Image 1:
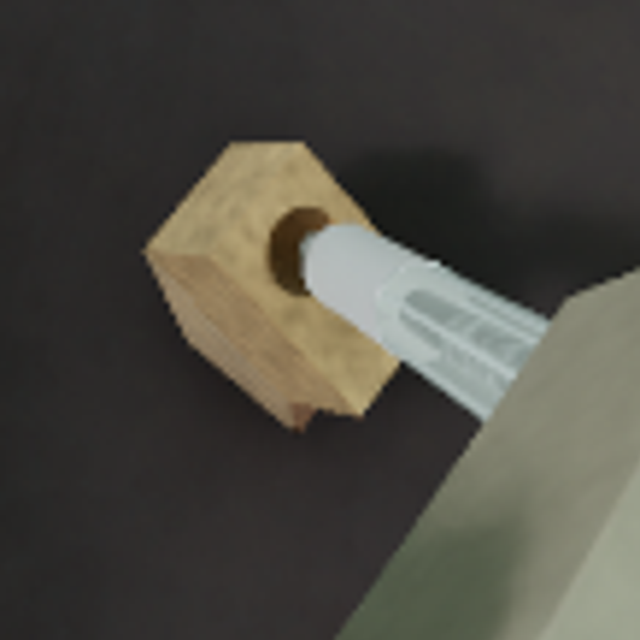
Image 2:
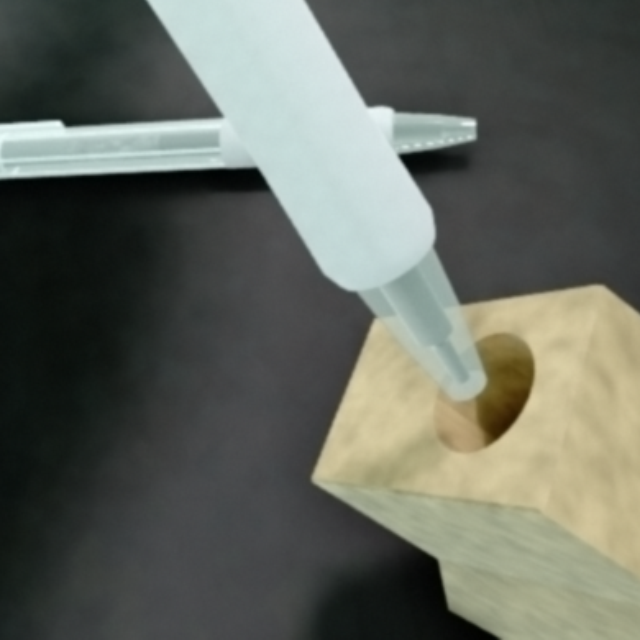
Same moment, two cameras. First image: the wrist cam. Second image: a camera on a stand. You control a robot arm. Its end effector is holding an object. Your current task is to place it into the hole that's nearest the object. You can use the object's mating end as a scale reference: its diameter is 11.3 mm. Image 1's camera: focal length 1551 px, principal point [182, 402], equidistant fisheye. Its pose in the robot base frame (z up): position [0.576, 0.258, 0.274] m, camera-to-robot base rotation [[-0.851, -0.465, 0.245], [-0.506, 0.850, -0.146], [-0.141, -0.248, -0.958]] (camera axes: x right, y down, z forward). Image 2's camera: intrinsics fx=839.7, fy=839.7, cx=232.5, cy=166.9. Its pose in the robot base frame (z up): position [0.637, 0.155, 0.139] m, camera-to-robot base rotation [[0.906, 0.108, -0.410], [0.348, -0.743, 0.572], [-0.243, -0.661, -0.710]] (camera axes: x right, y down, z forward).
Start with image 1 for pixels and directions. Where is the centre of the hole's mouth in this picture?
[305, 252]
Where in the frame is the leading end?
[314, 247]
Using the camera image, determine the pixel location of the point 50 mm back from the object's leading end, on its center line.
[409, 305]
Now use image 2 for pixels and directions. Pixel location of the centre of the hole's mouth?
[481, 391]
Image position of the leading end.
[467, 385]
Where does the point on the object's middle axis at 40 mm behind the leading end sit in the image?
[259, 53]
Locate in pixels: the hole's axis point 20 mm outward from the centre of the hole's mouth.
[334, 288]
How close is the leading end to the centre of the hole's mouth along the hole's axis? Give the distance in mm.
2.2 mm
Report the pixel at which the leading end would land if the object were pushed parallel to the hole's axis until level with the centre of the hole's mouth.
[482, 396]
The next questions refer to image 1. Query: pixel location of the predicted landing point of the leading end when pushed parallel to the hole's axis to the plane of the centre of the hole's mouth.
[306, 247]
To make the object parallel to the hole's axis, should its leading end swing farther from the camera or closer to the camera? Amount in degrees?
Closer, 19°
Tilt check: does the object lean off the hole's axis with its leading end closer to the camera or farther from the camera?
Farther
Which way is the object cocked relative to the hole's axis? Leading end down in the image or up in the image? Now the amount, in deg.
Up, 7°
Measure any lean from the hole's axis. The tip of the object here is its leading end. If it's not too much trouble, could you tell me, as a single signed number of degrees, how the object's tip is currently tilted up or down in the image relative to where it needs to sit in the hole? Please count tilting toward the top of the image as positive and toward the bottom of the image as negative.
+7°
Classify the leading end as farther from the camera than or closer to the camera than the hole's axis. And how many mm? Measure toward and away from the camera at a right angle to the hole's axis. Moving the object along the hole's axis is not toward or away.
Farther, 0.1 mm
